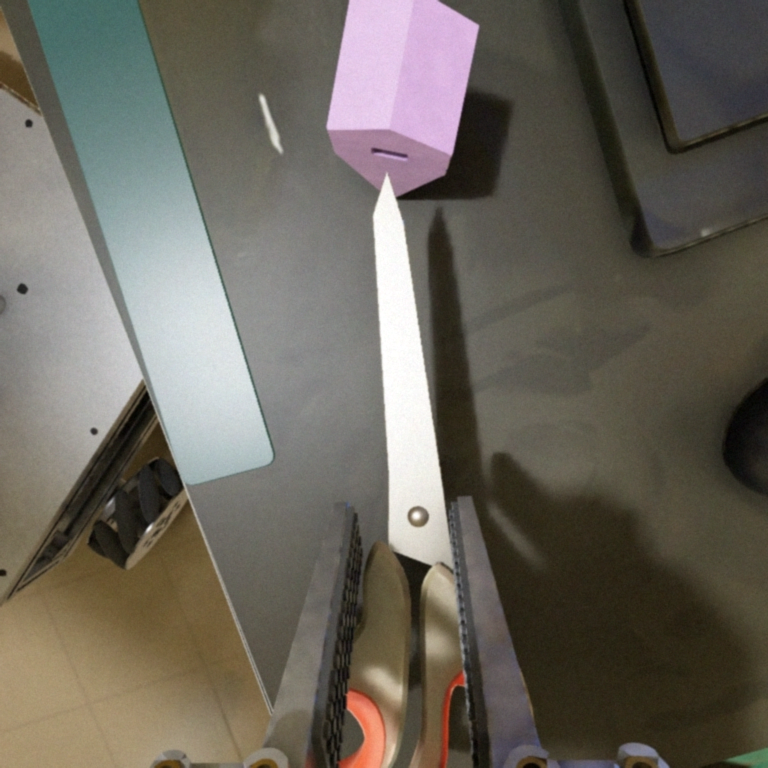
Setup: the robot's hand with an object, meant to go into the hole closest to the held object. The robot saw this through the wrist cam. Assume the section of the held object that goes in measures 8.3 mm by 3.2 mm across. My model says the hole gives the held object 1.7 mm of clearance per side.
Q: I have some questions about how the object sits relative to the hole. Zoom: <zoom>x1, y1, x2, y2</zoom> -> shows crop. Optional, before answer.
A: <zoom>300, 90, 450, 240</zoom>
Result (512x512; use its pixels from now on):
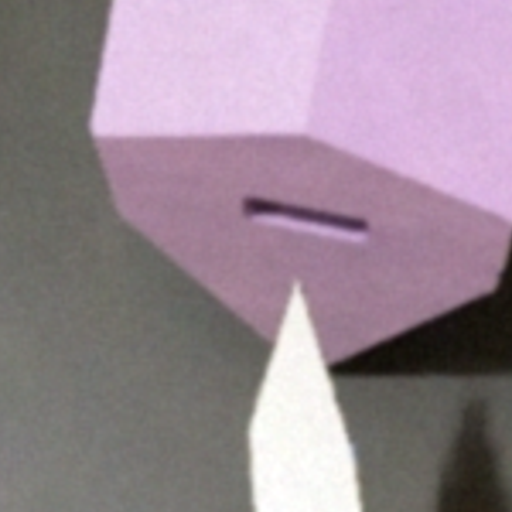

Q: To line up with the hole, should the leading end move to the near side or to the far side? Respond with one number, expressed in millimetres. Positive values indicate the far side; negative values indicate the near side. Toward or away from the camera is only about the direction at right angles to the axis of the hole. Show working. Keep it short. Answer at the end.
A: Leading end at (297, 278), hole at (305, 219)
Gap along the axis ≈ 5.9 mm
Pushed straight in, it lands at (310, 211)
Its miss has a component of 8.7 px to the near side
Scale that way ≈ 3.52 px/mm
Offset = 8.7 / 3.52 = 2.5 mm
Answer: 2.5

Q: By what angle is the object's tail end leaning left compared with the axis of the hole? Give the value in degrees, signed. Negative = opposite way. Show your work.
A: Leading end at (297, 278)
10 mm back along its center line: (300, 392)
If it were straight, that would be at (275, 390)
The difference has a component of 25.0 px right
At about 11.06 px/mm, that's 25.0 / 11.06 = 2.3 mm
Its tail end leans asin(2.3 / 10) = 13° that way, so its leading end points left
Answer: -13
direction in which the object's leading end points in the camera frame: [-0.03, -0.99, -0.11]
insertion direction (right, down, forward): [0.20, -0.97, -0.11]
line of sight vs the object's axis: 74 deg
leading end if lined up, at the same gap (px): (292, 285)
